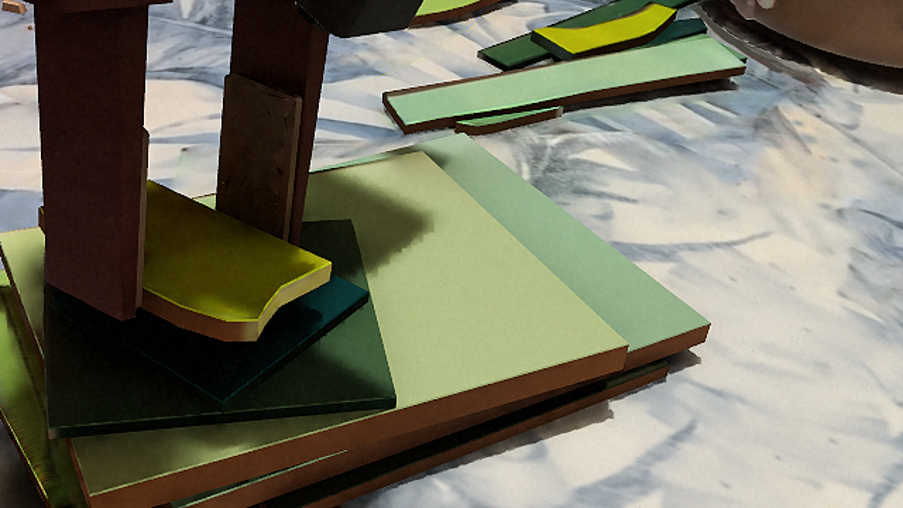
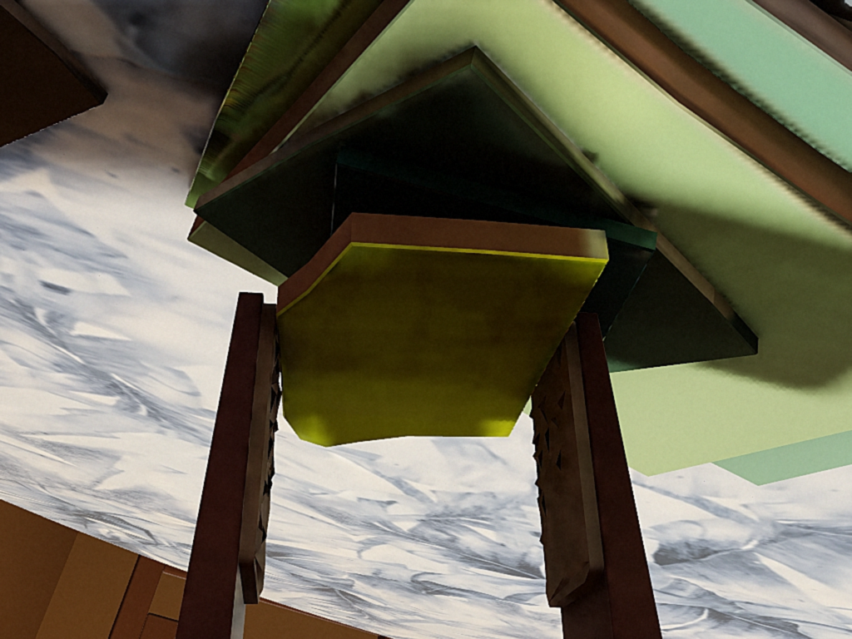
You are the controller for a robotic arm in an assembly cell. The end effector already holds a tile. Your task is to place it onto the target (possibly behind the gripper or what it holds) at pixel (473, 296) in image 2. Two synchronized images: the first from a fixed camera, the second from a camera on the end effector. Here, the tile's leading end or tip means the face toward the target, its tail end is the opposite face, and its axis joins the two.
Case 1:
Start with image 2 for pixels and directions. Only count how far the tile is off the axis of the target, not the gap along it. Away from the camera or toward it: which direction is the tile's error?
Toward the camera.
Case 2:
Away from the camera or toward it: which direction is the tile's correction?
Away from the camera.
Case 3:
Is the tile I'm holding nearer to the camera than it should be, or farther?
It's nearer than it should be.
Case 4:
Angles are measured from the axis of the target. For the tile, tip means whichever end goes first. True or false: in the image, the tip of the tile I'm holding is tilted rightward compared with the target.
False
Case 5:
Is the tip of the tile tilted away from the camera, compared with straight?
Yes
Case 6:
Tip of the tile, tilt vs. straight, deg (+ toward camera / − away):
-3.5°
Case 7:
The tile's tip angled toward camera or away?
away
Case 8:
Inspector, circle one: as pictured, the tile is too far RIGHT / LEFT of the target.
Left
